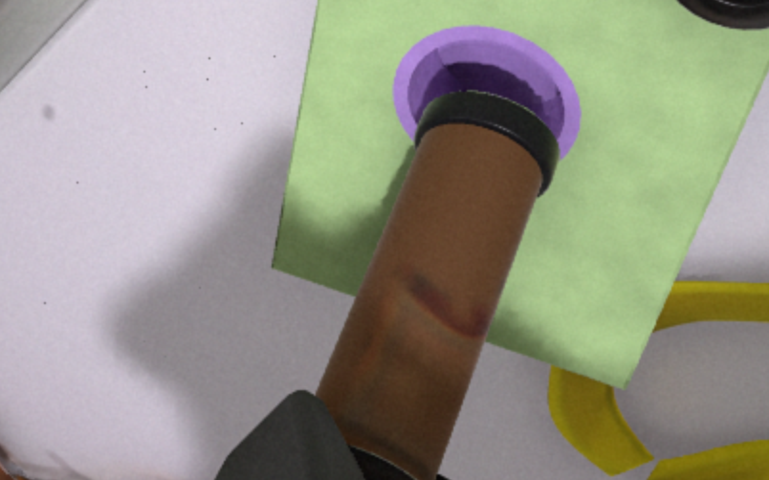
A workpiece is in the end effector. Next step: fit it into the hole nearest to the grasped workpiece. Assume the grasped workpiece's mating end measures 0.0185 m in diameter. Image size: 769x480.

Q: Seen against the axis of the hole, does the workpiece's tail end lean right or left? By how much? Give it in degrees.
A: left, 1°

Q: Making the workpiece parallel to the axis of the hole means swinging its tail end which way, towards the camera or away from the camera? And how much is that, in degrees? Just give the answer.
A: towards, 17°

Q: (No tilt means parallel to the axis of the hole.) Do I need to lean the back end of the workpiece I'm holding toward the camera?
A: Yes.
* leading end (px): (491, 134)
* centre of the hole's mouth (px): (484, 106)
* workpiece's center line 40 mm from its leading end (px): (387, 402)
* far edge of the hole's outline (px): (463, 162)
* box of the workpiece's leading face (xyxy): [424, 88, 561, 177]
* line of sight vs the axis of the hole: 38°
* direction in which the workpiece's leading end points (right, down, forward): [0.37, -0.77, 0.52]
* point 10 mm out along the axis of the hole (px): (467, 151)
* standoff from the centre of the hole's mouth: 5 mm
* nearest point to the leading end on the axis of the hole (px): (475, 129)
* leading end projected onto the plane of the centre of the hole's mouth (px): (500, 110)
